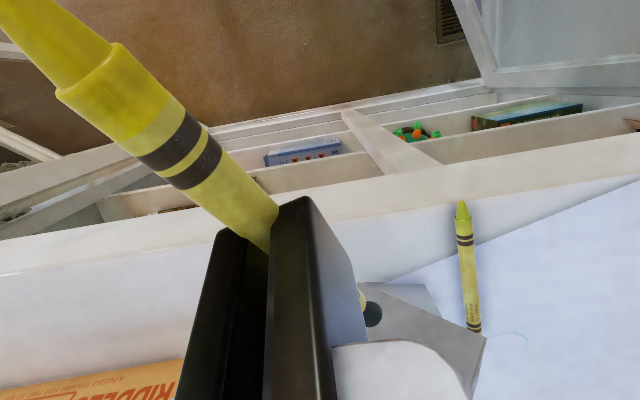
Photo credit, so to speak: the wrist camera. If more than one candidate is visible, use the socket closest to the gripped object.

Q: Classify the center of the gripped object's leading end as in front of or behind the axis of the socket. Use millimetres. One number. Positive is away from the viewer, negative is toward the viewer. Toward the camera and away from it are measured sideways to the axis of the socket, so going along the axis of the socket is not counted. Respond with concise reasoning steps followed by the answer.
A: Leading end at [353, 303], socket at [368, 313]
Gap along the axis ≈ 15.3 mm
Pushed straight in, it lands at [363, 325]
Its miss has a component of 8.6 px toward the viewer
Scale that way ≈ 2.89 px/mm
Offset = 8.6 / 2.89 = 3.0 mm
=> -3.0

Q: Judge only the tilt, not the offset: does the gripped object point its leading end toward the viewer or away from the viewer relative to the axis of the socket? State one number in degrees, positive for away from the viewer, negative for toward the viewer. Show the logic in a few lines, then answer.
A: Leading end at [353, 303]
50 mm back along its center line: [265, 225]
If it were straight, that would be at [300, 179]
The difference has a component of 24.3 px toward the viewer
At about 3.43 px/mm, that's 24.3 / 3.43 = 7.1 mm
Its rear end leans asin(7.1 / 50) = 8° that way, so its leading end points away from the viewer
=> 8

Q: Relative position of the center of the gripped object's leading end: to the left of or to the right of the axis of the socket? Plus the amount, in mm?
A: left, 3.3 mm

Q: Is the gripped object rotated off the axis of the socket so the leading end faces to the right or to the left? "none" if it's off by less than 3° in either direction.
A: right

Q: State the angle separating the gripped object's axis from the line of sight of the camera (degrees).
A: 23°
